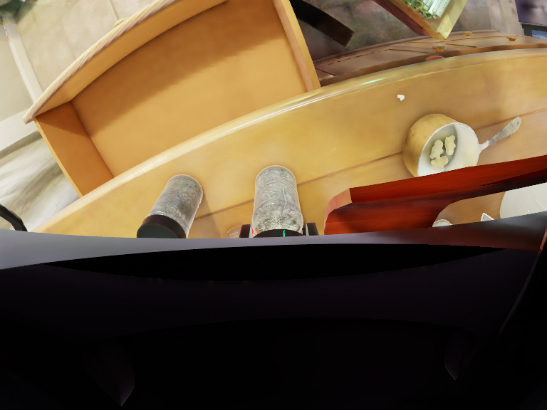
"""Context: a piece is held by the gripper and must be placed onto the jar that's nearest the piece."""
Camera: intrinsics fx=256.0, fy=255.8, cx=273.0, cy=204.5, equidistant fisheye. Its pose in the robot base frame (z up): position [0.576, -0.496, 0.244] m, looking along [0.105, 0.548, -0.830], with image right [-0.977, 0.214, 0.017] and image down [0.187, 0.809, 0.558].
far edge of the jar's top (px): (278, 244)
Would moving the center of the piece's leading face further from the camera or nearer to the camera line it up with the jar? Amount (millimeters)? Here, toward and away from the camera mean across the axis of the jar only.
further, 5 mm
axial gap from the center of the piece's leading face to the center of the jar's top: 31 mm
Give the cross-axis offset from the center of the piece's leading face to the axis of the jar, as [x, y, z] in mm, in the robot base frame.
[1.3, 4.6, 0.0]
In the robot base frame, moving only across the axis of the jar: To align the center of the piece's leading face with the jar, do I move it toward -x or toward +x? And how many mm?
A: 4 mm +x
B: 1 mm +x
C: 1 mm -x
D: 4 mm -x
B
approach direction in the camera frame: [-0.02, -0.56, 0.83]
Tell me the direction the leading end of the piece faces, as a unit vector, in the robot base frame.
[-0.06, -0.25, -0.97]
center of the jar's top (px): (277, 225)
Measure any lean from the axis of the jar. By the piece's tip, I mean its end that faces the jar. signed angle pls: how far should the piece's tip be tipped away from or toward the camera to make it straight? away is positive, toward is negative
+15°
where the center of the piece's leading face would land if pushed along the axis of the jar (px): (277, 220)
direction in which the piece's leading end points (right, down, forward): [-0.01, -0.75, 0.66]
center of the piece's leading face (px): (279, 246)
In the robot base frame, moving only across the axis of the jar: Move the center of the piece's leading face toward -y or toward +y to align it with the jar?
+y
